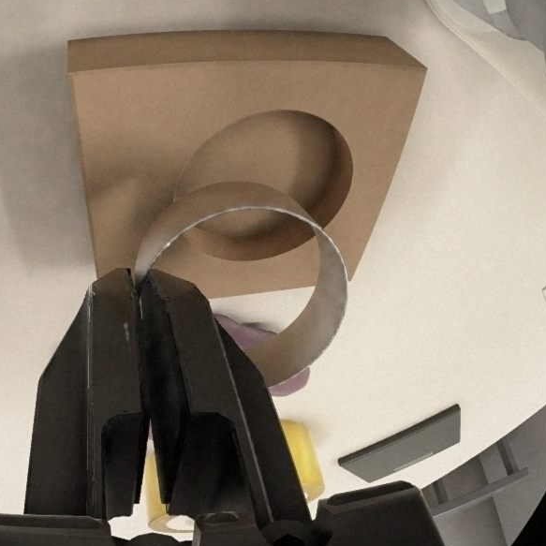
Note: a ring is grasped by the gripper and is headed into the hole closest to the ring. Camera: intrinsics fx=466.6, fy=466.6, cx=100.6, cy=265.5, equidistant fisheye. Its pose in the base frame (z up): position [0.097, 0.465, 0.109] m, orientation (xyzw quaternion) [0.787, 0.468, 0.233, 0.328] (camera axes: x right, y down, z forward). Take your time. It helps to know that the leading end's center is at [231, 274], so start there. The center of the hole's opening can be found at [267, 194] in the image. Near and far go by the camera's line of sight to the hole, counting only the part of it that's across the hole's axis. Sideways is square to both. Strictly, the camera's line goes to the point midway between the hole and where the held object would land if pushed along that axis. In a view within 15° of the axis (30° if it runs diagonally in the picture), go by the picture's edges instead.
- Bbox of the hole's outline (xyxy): [173, 109, 353, 261]
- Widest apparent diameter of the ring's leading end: 190 px
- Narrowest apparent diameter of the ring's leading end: 168 px
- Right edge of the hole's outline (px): [352, 159]

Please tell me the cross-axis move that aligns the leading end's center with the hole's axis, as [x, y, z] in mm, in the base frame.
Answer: [-4.2, 16.0, 0.0]
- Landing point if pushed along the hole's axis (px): [215, 226]

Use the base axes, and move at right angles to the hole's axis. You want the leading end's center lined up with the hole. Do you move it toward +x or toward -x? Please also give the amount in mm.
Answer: 4.2 mm -x

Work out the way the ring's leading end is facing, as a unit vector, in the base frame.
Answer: [0.37, -0.06, -0.93]
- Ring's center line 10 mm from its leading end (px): [239, 295]
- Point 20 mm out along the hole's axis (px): [293, 249]

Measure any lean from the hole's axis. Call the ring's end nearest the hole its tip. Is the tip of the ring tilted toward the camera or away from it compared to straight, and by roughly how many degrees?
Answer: Away from the camera, 21.8°

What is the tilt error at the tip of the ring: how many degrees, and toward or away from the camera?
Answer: 21.8° away from the camera
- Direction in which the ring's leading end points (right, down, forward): [0.06, -0.44, 0.89]
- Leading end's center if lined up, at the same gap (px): [289, 241]
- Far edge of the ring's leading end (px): [262, 344]

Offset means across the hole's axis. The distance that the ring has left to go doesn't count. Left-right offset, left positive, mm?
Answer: 16.1 mm

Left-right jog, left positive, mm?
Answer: -16.1 mm

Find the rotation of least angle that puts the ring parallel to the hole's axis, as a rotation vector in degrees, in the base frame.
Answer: [3, 22, 0]

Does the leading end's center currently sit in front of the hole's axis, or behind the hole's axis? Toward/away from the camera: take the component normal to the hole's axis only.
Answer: Behind

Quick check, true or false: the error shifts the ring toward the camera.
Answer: False

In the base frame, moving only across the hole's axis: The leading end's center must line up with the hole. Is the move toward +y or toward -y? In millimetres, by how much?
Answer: 16.0 mm +y
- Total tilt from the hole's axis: 22.1°
